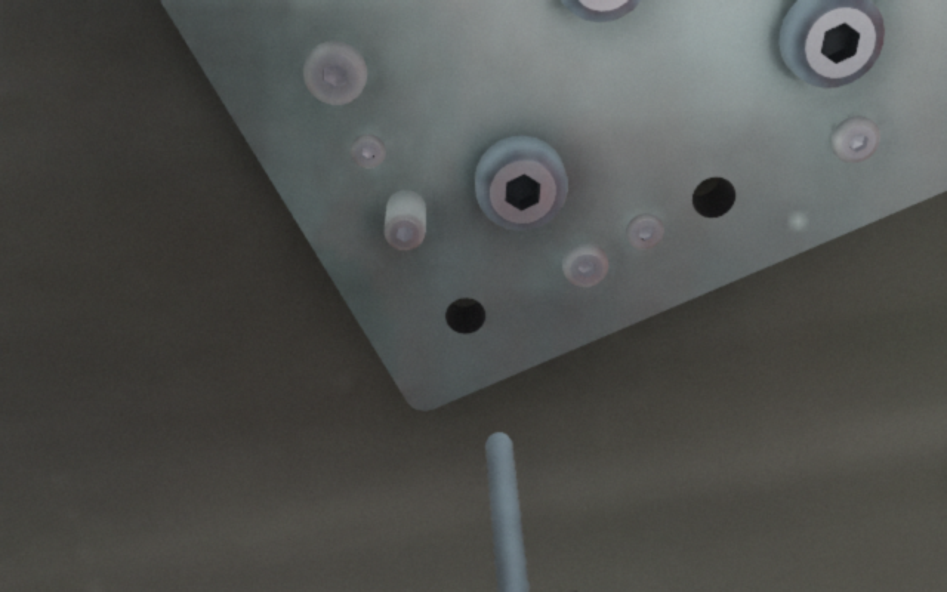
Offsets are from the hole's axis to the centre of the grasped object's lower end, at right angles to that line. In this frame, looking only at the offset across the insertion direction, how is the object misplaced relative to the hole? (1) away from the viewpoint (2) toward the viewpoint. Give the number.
1
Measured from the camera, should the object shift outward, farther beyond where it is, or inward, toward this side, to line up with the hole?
Inward
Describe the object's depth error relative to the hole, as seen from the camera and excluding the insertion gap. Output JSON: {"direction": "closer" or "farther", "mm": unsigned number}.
{"direction": "farther", "mm": 2}
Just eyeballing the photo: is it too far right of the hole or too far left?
It's too far right.
